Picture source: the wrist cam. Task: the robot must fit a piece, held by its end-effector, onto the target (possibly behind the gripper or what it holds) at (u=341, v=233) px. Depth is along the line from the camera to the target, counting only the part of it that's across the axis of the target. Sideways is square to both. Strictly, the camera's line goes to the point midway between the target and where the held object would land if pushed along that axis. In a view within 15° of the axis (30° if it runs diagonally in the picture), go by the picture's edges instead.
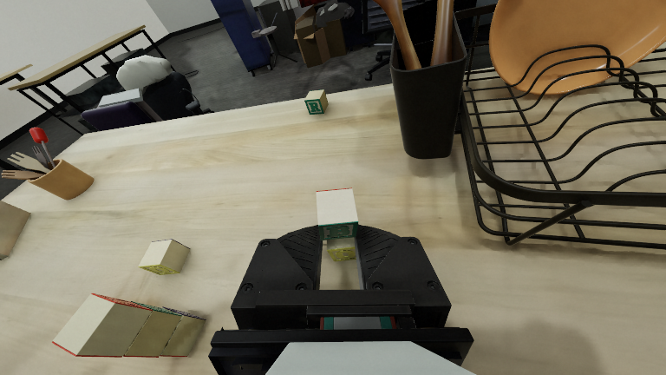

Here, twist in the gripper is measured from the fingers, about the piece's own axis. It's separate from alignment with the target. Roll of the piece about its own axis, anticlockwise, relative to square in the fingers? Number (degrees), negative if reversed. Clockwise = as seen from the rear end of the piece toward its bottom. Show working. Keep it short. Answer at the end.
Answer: Across its bottom, its midline runs from (319, 224) to (353, 220)
Square in the fingers, that would run from (319, 222) to (353, 222)
So it's rolled about 5° anticlockwise
Answer: 5
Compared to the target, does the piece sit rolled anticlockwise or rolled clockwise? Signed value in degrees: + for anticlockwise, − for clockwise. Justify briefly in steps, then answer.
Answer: Across its bottom, its midline runs from (319, 224) to (353, 220)
Matched to the target, that would run from (319, 222) to (353, 221)
So it's rolled about 4° anticlockwise
Answer: 4
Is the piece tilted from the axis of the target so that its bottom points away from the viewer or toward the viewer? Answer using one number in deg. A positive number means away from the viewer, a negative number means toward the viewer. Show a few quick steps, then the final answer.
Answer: Bottom at (336, 222)
20 mm back along its center line: (336, 211)
If it were straight, that would be at (330, 210)
The difference has a component of 3.2 px toward the viewer
At about 1.04 px/mm, that's 3.2 / 1.04 = 3.1 mm
Its rear end leans asin(3.1 / 20) = 9° that way, so its bottom points away from the viewer
Answer: 9
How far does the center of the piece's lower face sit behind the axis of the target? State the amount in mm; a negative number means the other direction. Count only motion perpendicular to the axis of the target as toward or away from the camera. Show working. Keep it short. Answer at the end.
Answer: Bottom at (336, 222), target at (341, 233)
Gap along the axis ≈ 20.3 mm
Pushed straight on, it lands at (341, 233)
Its miss has a component of 0.4 px away from the viewer
Scale that way ≈ 0.96 px/mm
Offset = 0.4 / 0.96 = 0.4 mm
Answer: 0.4
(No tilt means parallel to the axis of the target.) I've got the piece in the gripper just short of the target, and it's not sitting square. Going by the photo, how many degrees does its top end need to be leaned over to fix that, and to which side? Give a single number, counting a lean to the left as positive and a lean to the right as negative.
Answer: 10°
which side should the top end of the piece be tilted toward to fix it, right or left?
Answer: left
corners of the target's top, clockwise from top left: (326, 221), (355, 217), (358, 247), (326, 250)
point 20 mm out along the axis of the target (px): (336, 222)
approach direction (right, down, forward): [0.24, 0.61, 0.76]
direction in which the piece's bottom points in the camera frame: [0.02, 0.56, 0.83]
